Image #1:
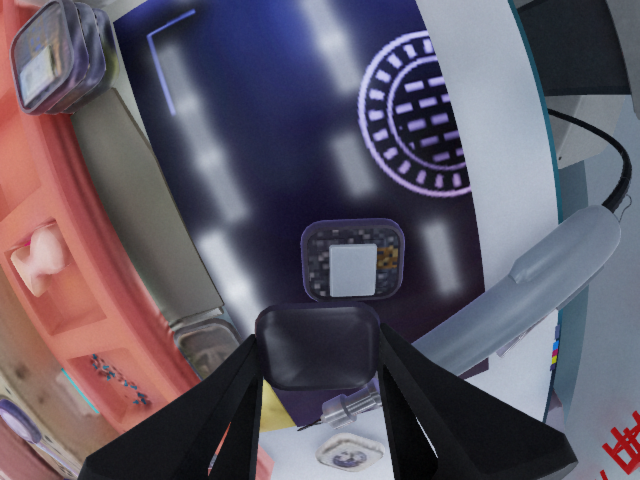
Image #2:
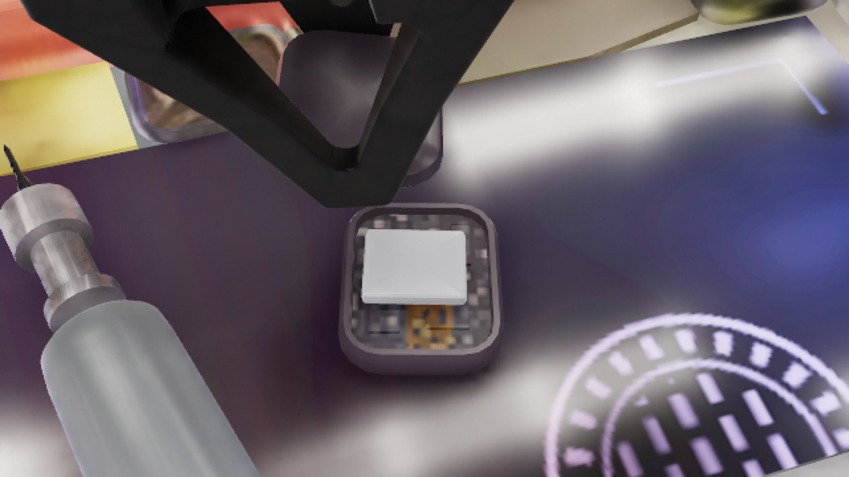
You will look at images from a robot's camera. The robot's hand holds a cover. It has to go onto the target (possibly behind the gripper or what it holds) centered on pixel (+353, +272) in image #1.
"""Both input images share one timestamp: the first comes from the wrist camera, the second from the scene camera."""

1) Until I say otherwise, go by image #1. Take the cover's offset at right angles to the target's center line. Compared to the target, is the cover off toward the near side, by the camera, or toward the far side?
Toward the far side, 10.9 mm.

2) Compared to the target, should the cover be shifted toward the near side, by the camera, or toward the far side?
Toward the near side, 10.9 mm.

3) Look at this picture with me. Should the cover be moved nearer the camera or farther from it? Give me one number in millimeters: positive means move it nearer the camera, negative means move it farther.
+10.9 mm

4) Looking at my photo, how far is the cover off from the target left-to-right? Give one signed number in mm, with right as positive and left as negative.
-17.1 mm

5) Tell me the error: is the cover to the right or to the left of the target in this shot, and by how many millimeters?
To the left, 17.1 millimeters

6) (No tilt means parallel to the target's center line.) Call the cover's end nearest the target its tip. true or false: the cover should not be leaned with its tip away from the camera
true
